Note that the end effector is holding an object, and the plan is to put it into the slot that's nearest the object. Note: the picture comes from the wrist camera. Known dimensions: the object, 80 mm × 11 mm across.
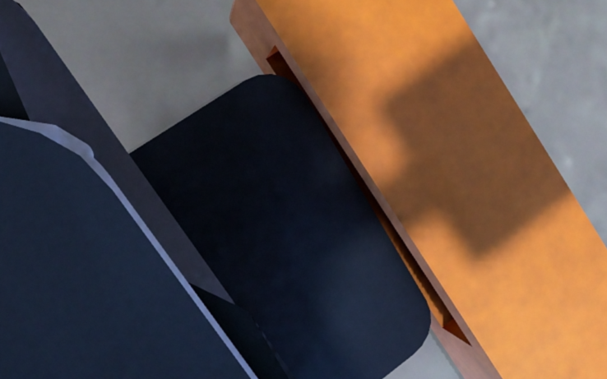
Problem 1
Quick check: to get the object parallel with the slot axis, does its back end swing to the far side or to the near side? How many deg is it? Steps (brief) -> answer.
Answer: If it were straight, the object would be seen about 76° from end-on
It's seen about 77° from end-on
Its back end leans 77 - 76 = 1° to the far side, so its leading end points to the near side
Final answer: near side, 1°

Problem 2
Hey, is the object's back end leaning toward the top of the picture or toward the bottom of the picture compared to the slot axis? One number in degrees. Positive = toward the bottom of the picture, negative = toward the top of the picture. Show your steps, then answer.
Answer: Leading end at (359, 198)
30 mm back along its center line: (259, 269)
If it were straight, that would be at (260, 271)
The difference has a component of 1.2 px toward the top of the picture
At about 4.27 px/mm, that's 1.2 / 4.27 = 0.3 mm
Its back end leans asin(0.3 / 30) = 1° that way, so its leading end points toward the bottom of the picture
Final answer: -1

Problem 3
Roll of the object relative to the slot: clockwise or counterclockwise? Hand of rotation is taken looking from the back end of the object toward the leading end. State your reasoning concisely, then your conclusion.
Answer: Across its leading end, its midline runs from (287, 77) to (423, 306)
Matched to the slot, that would run from (282, 79) to (434, 314)
So it's rolled about 9° clockwise
Final answer: clockwise

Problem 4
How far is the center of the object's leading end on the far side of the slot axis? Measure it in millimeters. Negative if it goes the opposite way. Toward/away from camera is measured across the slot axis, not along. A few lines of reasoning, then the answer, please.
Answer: Leading end at (359, 198), slot at (365, 197)
Gap along the axis ≈ 0.4 mm
Pushed straight in, it lands at (360, 198)
Its miss has a component of 3.8 px to the far side
Scale that way ≈ 1.02 px/mm
Offset = 3.8 / 1.02 = 3.7 mm
Final answer: +3.7
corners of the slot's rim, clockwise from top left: (275, 44), (472, 347), (442, 327), (265, 58)
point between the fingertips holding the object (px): (96, 373)
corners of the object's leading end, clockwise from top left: (281, 78), (293, 75), (435, 315), (413, 298)
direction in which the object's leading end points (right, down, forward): [0.82, -0.55, 0.16]
